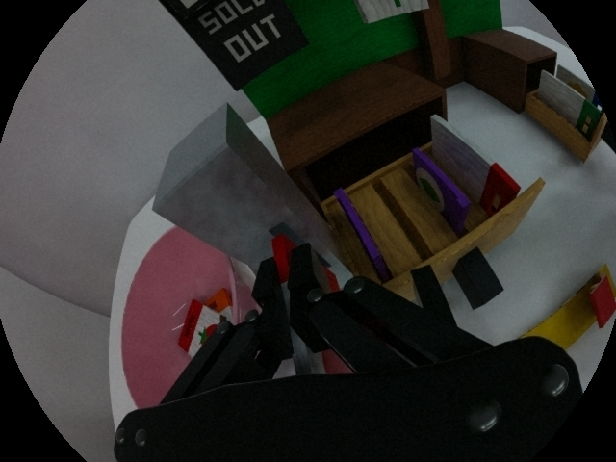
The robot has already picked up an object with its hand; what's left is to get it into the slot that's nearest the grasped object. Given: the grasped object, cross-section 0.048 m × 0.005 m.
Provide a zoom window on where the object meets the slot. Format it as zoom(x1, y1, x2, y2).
zoom(200, 180, 430, 410)
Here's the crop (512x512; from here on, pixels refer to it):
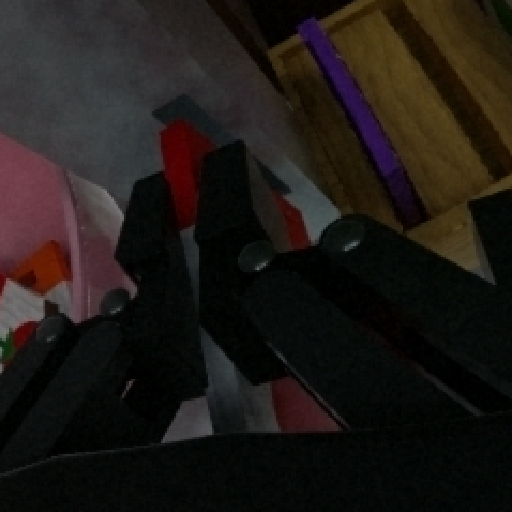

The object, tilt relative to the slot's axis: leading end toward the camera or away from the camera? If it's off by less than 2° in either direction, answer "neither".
away

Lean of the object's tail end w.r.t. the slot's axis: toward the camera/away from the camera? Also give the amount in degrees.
2° toward

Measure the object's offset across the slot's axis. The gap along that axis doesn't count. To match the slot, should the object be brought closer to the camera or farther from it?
Closer

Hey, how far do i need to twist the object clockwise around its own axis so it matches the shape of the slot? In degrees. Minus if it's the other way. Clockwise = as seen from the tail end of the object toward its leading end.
3

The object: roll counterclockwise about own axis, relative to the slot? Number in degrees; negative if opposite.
3

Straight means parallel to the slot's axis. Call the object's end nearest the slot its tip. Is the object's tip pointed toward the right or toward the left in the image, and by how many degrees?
Toward the right, 4°

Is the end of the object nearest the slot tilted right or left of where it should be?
right

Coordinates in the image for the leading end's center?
(242, 178)

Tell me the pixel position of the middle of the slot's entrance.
(235, 160)

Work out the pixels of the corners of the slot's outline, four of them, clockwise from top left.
(149, 113), (184, 92), (293, 191), (269, 204)

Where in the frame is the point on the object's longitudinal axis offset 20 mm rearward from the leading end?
(266, 270)

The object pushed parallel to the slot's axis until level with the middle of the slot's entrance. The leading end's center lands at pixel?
(237, 164)

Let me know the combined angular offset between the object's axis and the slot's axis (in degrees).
5
